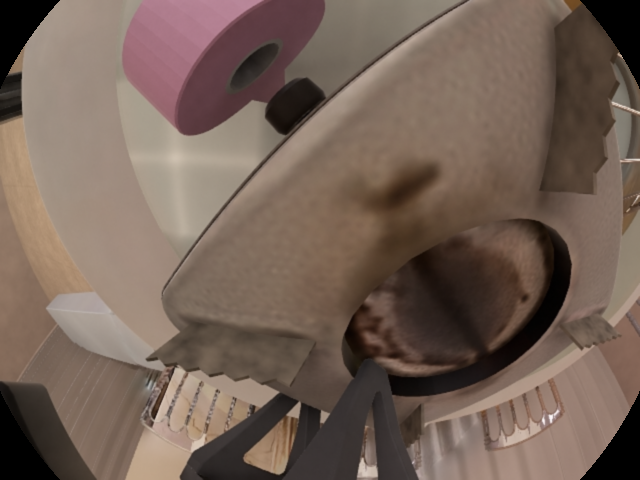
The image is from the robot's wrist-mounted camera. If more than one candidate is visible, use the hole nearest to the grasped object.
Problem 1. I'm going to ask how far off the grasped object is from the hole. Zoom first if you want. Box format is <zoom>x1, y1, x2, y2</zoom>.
<zoom>190, 0, 430, 240</zoom>
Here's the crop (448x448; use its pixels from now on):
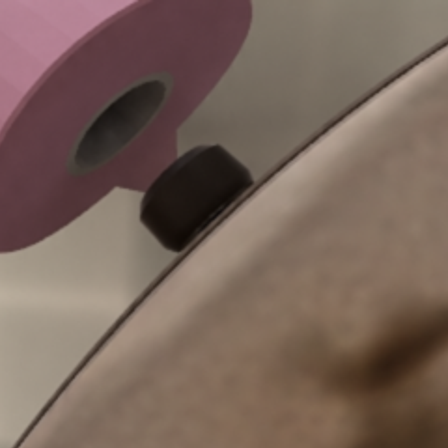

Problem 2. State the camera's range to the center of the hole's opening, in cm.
9.2 cm

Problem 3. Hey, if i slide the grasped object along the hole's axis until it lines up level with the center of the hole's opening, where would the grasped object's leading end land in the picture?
[116, 124]

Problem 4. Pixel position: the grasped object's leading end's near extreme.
[164, 167]

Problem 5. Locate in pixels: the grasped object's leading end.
[172, 175]

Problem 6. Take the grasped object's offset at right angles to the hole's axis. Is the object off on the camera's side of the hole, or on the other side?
the camera's side

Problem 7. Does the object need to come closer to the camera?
No.

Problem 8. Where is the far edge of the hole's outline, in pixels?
[133, 136]

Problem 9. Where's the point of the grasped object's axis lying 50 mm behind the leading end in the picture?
[355, 368]

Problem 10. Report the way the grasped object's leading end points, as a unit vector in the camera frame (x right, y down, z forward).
[-0.69, -0.65, -0.32]

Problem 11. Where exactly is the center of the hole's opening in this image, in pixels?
[120, 124]
